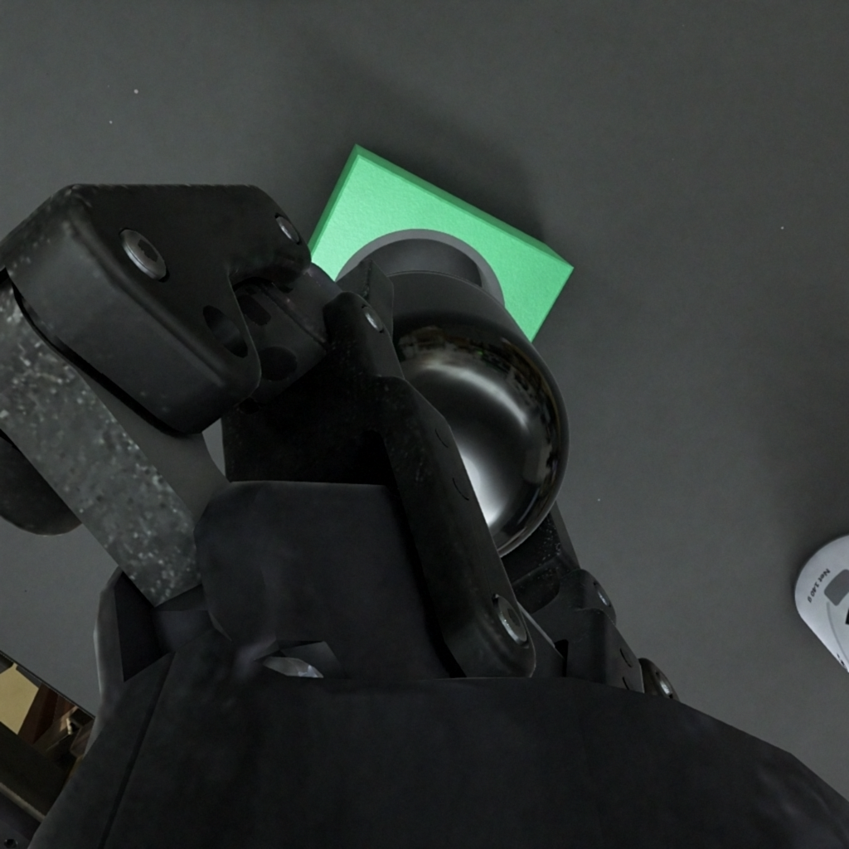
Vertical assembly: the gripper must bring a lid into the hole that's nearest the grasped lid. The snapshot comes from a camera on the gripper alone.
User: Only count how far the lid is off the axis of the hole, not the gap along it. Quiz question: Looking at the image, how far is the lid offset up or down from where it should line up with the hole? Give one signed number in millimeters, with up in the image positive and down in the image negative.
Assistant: +10.6 mm
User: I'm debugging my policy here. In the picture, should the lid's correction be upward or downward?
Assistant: Downward
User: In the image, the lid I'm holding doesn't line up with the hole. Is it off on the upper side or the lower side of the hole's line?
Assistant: upper
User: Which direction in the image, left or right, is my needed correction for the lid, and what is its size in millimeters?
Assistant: Right, 8.0 mm
